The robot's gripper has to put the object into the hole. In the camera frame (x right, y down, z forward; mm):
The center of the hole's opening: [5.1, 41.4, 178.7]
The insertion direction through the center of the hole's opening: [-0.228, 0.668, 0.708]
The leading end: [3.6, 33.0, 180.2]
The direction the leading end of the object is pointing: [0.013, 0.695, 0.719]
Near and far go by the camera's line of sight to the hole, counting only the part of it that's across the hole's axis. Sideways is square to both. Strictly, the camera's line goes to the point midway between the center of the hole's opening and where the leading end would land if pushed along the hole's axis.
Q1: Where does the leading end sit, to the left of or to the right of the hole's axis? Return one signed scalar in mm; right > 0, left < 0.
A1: -5.1
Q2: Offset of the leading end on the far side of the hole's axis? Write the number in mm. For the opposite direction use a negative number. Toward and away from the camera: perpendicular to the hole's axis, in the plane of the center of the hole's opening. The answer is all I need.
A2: 5.7
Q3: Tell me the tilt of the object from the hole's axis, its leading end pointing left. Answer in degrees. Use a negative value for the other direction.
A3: -13.1
